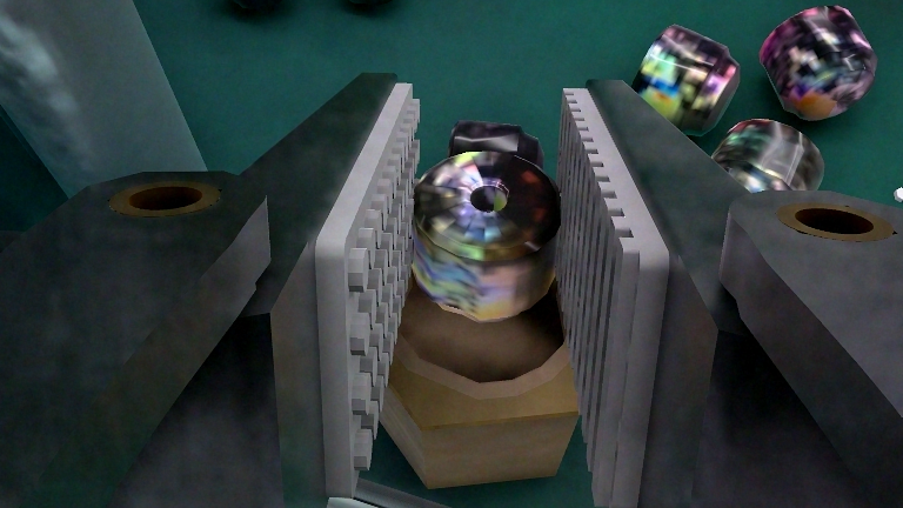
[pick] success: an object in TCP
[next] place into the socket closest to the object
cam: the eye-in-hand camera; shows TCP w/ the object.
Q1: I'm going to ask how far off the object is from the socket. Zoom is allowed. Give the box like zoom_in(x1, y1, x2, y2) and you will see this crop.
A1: zoom_in(280, 120, 630, 470)
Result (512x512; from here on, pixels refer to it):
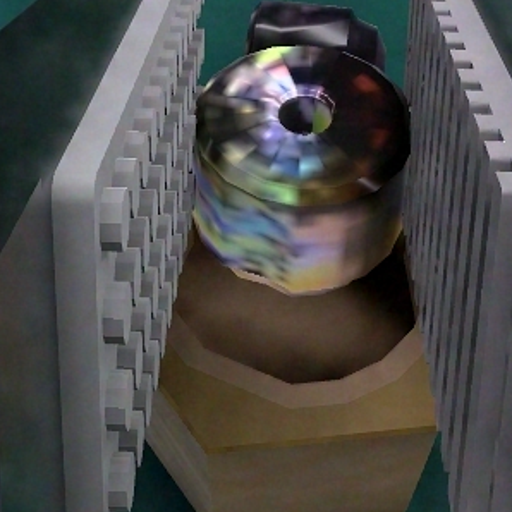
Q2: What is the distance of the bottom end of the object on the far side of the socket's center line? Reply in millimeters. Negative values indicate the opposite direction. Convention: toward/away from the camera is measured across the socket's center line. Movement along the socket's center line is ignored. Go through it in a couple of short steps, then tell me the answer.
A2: Bottom at (294, 240), socket at (298, 259)
Gap along the axis ≈ 2.6 mm
Pushed straight in, it lands at (294, 252)
Its miss has a component of 6.3 px further from the camera
Scale that way ≈ 9.38 px/mm
Offset = 6.3 / 9.38 = 0.7 mm
Answer: 0.7
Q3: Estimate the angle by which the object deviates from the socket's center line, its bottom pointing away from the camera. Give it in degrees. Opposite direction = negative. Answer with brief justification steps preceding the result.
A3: Bottom at (294, 240)
10 mm back along its center line: (300, 168)
If it were straight, that would be at (298, 186)
The difference has a component of 19.6 px further from the camera
At about 9.92 px/mm, that's 19.6 / 9.92 = 2.0 mm
Its tail end leans asin(2.0 / 10) = 12° that way, so its bottom points nearer to the camera
Answer: -12
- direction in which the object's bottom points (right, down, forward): [-0.02, 0.65, 0.76]
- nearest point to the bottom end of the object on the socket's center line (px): (299, 246)
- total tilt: 11°
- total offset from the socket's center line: 0.8 mm
